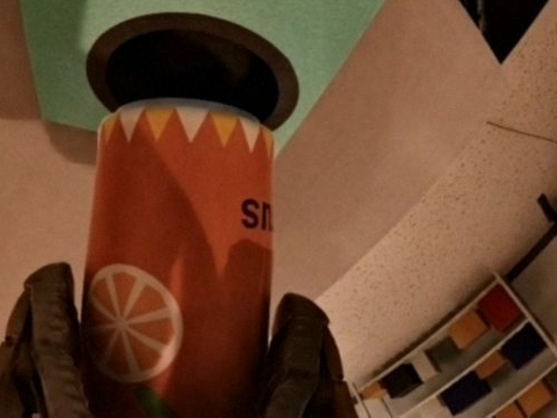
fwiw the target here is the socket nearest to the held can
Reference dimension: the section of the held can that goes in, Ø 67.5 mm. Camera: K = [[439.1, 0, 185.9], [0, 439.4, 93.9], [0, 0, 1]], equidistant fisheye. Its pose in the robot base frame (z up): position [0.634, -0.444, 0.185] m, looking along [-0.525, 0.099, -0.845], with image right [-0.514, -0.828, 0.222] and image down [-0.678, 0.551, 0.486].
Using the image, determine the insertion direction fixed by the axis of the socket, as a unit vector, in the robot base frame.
[0.17, -0.51, -0.85]
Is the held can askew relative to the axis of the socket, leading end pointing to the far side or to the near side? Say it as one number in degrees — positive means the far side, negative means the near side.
-15
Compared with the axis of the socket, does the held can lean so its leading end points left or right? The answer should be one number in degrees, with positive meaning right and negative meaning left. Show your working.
Leading end at [187, 121]
50 mm back along its center line: [178, 252]
If it were straight, that would be at [165, 245]
The difference has a component of 14.4 px right
At about 2.88 px/mm, that's 14.4 / 2.88 = 5.0 mm
Its back end leans asin(5.0 / 50) = 6° that way, so its leading end points left
Answer: -6
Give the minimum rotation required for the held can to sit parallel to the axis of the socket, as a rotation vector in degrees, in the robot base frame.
[4, 13, -7]
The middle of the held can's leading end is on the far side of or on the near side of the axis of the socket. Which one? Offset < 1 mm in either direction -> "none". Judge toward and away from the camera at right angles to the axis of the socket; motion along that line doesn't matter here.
Far side
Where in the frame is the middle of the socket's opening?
[190, 91]
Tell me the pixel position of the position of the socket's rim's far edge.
[183, 135]
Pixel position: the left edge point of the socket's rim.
[104, 76]
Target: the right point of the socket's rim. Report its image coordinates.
[276, 106]
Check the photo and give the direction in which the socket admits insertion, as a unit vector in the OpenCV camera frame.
[0.14, -0.80, 0.58]
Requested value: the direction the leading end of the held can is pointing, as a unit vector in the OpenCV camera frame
[0.06, -0.93, 0.35]
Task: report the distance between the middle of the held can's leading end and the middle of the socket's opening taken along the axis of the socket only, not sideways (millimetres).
10.5 mm
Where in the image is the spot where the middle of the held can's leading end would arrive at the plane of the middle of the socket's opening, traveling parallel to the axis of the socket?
[191, 99]
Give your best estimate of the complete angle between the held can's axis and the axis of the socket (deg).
16°
